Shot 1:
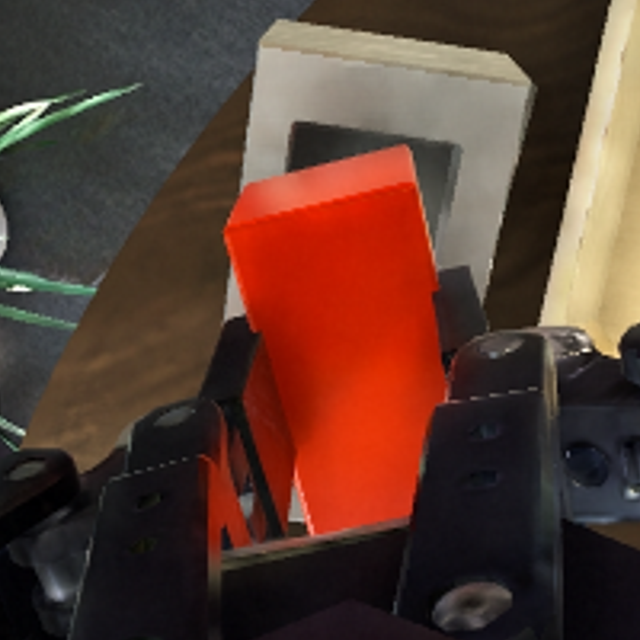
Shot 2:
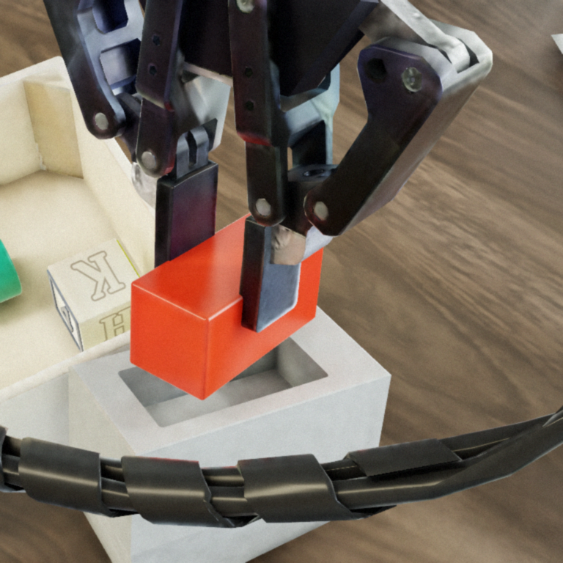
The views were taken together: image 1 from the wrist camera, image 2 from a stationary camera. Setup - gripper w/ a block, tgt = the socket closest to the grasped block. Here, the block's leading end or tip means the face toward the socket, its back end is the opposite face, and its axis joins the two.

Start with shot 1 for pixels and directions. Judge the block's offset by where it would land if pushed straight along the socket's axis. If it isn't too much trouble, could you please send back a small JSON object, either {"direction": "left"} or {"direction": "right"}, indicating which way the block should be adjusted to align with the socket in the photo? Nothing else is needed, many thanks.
{"direction": "left"}
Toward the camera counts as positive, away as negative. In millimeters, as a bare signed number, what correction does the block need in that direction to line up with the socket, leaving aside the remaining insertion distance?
1.9
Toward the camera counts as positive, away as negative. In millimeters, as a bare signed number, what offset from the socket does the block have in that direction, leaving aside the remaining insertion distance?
-1.9
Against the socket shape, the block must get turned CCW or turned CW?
CW
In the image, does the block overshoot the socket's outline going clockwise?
No.
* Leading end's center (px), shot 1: [364, 325]
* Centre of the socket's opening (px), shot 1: [350, 294]
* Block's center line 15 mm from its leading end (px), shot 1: [363, 356]
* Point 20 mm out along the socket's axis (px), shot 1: [347, 332]
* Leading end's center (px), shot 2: [225, 340]
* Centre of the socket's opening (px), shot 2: [224, 374]
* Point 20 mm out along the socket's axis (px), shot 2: [228, 322]
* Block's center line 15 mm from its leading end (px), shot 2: [229, 301]
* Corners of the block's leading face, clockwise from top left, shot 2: [128, 363], [246, 285], [316, 319], [202, 404]
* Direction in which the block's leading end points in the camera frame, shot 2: [-0.09, 0.84, 0.54]
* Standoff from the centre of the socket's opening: 10.8 mm
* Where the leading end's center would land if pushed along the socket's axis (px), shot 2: [223, 367]
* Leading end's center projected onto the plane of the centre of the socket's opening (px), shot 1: [365, 305]
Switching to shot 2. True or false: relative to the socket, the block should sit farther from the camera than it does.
False
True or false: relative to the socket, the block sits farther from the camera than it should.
True
